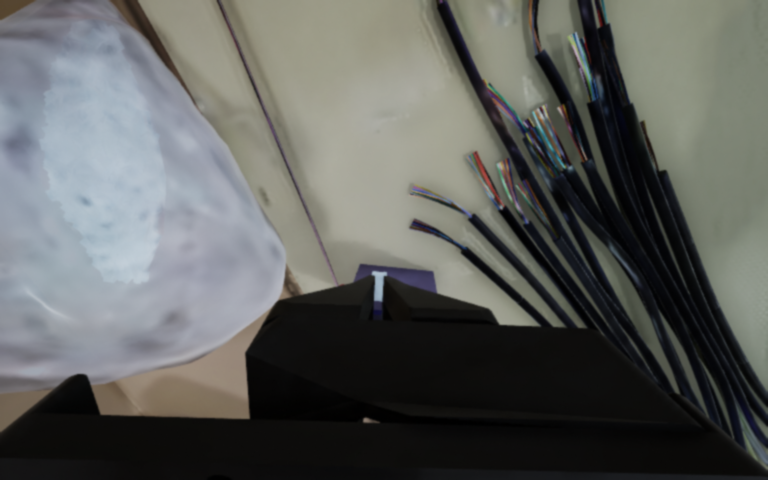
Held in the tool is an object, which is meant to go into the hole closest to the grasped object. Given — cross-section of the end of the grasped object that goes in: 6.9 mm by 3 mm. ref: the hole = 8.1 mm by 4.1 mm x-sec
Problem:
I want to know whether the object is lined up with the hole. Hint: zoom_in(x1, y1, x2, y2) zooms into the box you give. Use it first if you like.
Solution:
zoom_in(340, 250, 440, 350)
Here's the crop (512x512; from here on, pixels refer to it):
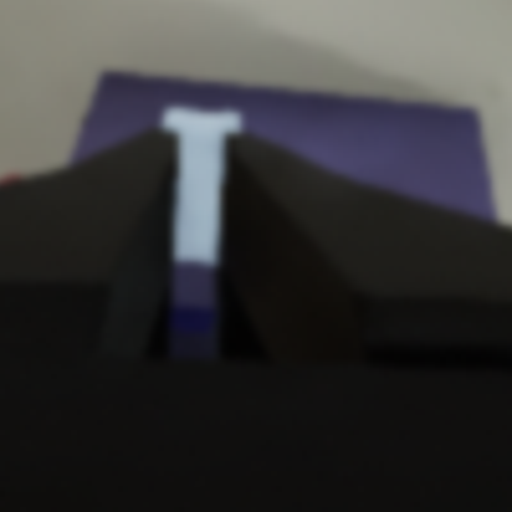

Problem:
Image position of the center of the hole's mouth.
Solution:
[170, 316]

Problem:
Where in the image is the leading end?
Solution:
[195, 258]

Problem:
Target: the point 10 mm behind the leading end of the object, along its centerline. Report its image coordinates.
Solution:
[203, 157]

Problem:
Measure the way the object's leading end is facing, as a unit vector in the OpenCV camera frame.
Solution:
[-0.08, 0.95, 0.32]

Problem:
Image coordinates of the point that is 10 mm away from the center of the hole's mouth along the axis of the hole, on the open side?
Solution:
[177, 219]

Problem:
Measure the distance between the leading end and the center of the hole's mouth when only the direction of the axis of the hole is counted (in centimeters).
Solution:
0.71 cm

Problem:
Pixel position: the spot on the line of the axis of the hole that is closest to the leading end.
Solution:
[175, 248]

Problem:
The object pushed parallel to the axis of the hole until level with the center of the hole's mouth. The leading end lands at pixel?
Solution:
[189, 327]

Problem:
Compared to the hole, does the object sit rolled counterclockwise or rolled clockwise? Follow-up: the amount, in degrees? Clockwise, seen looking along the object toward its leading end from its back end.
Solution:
Unclear from this view: somewhere between 7 degrees clockwise and 22 degrees counterclockwise. A closer look or another angle would help.

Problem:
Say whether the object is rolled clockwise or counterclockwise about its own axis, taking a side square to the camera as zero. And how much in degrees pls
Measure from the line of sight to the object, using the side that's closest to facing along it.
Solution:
Hard to tell from this view: probably between 13 degrees clockwise and 17 degrees counterclockwise. I'd look again from closer, or from another side.

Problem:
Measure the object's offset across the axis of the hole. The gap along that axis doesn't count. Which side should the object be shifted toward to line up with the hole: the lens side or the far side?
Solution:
the far side

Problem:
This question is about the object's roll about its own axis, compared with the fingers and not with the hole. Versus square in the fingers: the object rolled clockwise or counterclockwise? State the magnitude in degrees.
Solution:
Unclear from this view: probably between 22 degrees clockwise and 7 degrees counterclockwise. I'd look again from closer, or from another side.

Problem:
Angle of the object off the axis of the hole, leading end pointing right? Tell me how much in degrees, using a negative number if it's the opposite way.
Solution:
0

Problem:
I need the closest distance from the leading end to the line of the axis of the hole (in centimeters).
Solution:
0.24 cm
